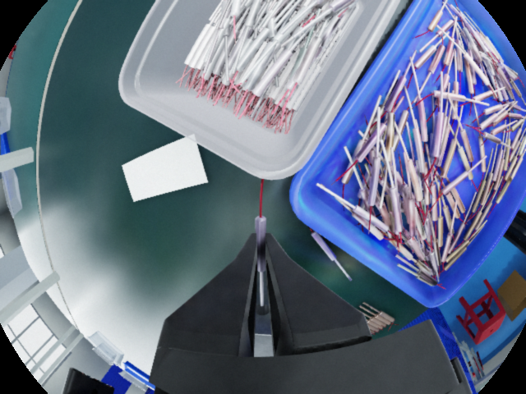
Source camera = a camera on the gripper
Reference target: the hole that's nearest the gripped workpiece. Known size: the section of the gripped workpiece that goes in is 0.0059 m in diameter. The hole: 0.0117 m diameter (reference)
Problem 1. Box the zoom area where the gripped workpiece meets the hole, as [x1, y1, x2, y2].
[200, 260, 300, 360]
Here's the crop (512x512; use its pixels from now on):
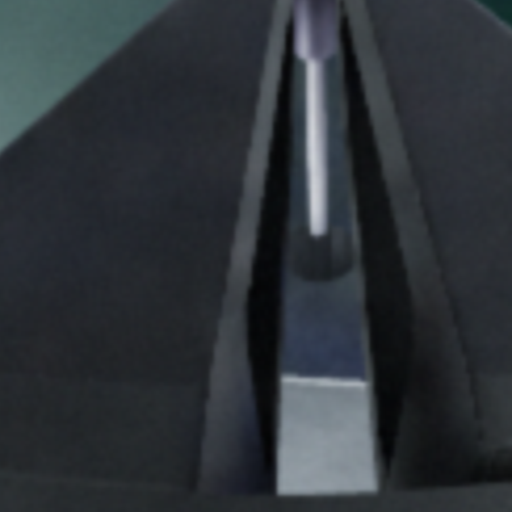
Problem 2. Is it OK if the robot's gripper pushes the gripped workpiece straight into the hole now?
Yes. It's lined up and straight, so push it straight in.
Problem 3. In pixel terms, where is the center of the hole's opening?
(319, 252)
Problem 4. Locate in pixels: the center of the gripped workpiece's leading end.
(318, 231)
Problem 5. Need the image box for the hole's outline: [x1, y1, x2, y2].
[279, 223, 359, 282]
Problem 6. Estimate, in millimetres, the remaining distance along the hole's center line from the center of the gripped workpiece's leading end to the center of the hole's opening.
7 mm
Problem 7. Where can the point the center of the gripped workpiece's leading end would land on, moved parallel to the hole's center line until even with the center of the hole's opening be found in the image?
(318, 260)
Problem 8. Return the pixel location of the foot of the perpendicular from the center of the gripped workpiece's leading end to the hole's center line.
(318, 222)
